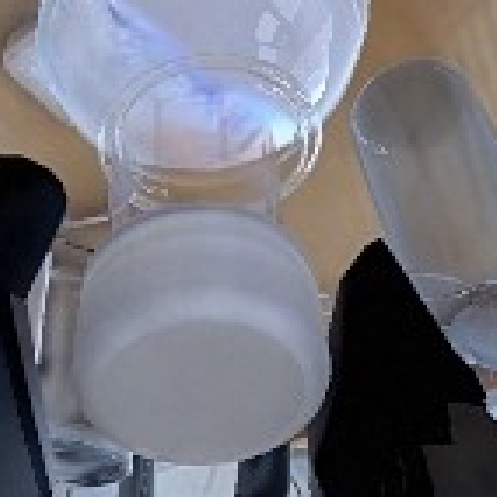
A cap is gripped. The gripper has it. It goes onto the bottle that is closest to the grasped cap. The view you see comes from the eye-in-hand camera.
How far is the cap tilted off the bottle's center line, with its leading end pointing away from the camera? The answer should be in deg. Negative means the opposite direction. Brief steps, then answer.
If it were straight, the cap would be seen about 55° from end-on
It's seen about 41° from end-on
Its rear end leans 55 - 41 = 14° closer to the camera, so its leading end points farther from the camera
So: 14

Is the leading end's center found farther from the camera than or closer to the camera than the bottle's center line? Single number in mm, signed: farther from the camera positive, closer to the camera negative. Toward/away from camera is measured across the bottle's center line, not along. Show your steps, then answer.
Leading end at (199,295), bottle at (197,224)
Gap along the axis ≈ 9.9 mm
Pushed straight on, it lands at (197,236)
Its miss has a component of 11.9 px farther from the camera
Scale that way ≈ 4.7 px/mm
Offset = 11.9 / 4.7 = 2.5 mm
So: 2.5
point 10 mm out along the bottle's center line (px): (199,284)
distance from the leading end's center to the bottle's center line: 2.5 mm
